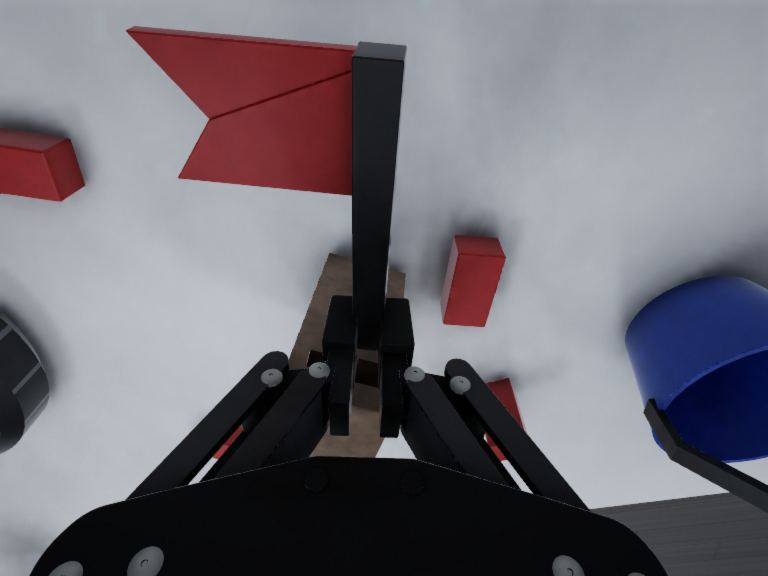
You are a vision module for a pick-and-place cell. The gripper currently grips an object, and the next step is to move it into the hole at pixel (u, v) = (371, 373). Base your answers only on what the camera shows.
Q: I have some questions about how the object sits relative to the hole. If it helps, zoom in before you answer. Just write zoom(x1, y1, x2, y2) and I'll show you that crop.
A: zoom(280, 240, 510, 470)
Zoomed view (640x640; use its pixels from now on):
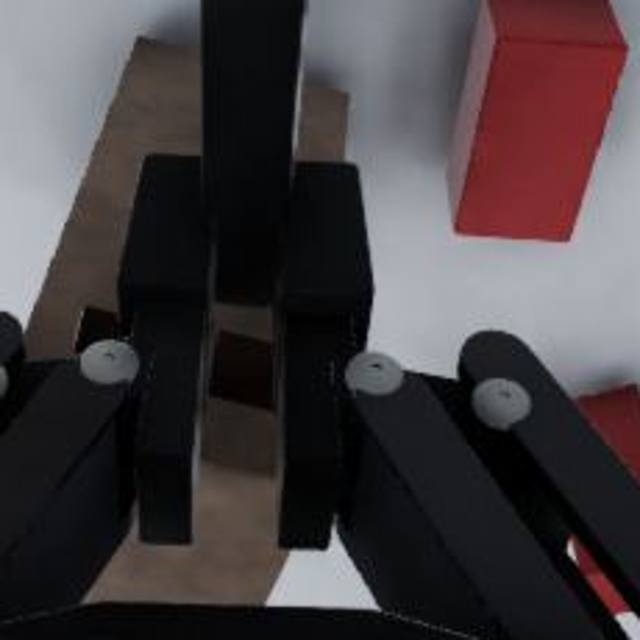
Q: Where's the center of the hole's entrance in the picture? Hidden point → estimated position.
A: [255, 371]
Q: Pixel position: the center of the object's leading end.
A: [245, 285]
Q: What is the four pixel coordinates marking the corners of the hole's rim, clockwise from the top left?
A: [219, 329], [300, 349], [293, 416], [206, 395]
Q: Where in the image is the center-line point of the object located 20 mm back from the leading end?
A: [250, 155]
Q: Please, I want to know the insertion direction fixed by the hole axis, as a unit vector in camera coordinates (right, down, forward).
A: [-0.26, 0.76, 0.59]
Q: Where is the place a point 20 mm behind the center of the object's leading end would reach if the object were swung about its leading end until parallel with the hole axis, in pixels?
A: [295, 140]
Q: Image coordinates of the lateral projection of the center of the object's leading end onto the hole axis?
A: [297, 258]
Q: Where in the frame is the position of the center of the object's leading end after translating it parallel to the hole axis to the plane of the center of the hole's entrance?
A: [205, 400]
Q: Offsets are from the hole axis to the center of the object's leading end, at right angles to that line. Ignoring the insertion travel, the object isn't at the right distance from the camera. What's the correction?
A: Move it farther from the camera.
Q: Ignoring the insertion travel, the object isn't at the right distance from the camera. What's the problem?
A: It's too close to the camera.
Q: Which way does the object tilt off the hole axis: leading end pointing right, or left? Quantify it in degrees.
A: 10 degrees right
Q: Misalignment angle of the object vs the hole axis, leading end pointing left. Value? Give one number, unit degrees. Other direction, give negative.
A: -10
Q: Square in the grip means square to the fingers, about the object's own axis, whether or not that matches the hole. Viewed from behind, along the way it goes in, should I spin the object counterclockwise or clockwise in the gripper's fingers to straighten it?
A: counterclockwise
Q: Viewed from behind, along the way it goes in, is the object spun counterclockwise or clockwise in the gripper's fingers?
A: clockwise
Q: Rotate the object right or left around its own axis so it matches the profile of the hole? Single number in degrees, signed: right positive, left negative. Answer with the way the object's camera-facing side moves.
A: -1
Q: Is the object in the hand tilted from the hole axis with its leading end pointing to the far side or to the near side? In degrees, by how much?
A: 11 degrees to the far side
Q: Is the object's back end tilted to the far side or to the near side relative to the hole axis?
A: Near side
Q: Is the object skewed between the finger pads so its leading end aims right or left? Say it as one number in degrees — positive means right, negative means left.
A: 0
